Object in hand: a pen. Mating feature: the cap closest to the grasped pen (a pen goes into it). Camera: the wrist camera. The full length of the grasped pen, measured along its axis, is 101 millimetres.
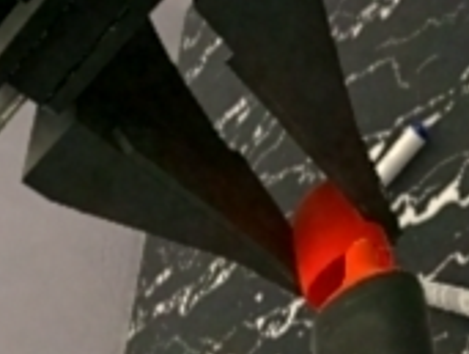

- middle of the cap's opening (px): (348, 279)
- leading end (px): (360, 240)
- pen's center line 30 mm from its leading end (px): (367, 320)
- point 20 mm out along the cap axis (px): (362, 335)
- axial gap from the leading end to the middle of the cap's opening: 1.2 mm
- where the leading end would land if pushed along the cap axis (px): (359, 237)
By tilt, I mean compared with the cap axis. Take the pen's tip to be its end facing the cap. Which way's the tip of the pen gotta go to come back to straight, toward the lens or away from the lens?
Toward
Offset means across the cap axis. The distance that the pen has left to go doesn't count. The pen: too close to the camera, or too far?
Too close
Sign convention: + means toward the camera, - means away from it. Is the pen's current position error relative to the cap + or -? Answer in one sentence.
The error is +.
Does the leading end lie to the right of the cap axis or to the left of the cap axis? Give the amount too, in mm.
right, 5.7 mm
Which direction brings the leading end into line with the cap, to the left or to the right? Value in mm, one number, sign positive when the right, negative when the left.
-5.7
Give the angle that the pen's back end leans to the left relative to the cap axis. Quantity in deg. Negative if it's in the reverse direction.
6
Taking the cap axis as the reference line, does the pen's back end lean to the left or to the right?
left
